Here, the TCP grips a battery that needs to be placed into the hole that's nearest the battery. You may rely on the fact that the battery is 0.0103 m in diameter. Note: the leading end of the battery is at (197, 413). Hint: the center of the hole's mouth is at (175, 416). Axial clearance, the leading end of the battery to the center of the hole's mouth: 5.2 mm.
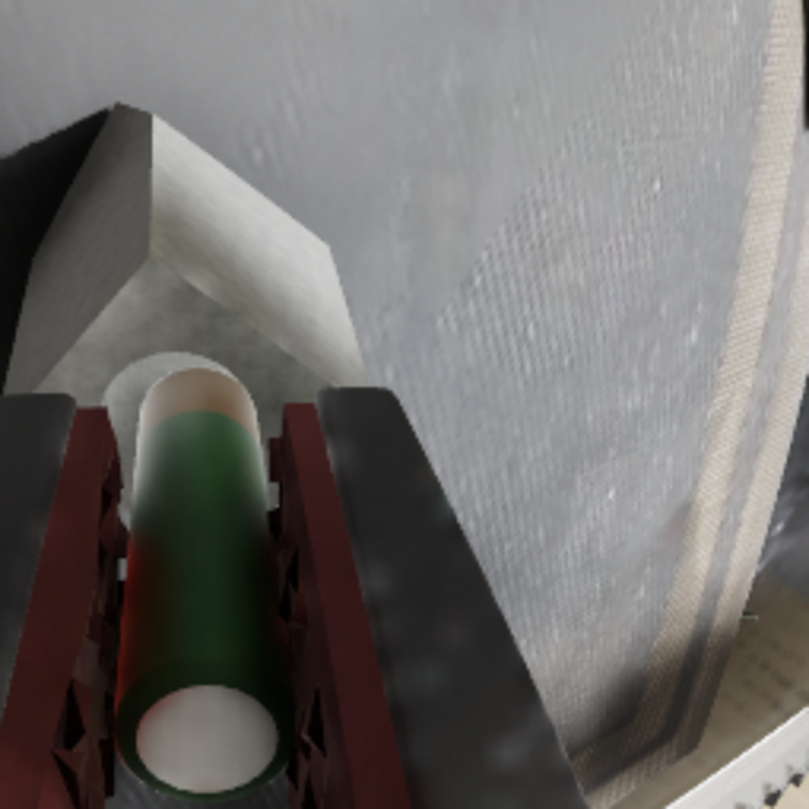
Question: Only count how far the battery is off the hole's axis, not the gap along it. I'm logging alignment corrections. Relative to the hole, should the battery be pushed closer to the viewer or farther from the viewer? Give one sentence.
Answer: It should be pushed farther from the viewer.
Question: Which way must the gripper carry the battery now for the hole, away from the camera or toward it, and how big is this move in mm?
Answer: Away from the camera, 4 mm.
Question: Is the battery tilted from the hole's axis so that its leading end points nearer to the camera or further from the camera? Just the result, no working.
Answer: further
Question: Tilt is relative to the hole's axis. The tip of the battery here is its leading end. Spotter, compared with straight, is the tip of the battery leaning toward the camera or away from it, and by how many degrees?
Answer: Away from the camera, 11°
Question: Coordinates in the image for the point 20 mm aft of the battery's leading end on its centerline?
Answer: (200, 522)
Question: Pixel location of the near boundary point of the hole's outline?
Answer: (172, 352)
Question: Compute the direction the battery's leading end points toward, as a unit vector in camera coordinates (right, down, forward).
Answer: [0.01, -0.50, 0.86]
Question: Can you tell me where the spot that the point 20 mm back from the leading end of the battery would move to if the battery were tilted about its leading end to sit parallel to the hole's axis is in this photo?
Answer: (204, 564)
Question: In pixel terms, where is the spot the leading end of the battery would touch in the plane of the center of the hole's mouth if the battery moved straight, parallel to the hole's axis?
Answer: (196, 382)
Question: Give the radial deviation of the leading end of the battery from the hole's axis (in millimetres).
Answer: 4 mm
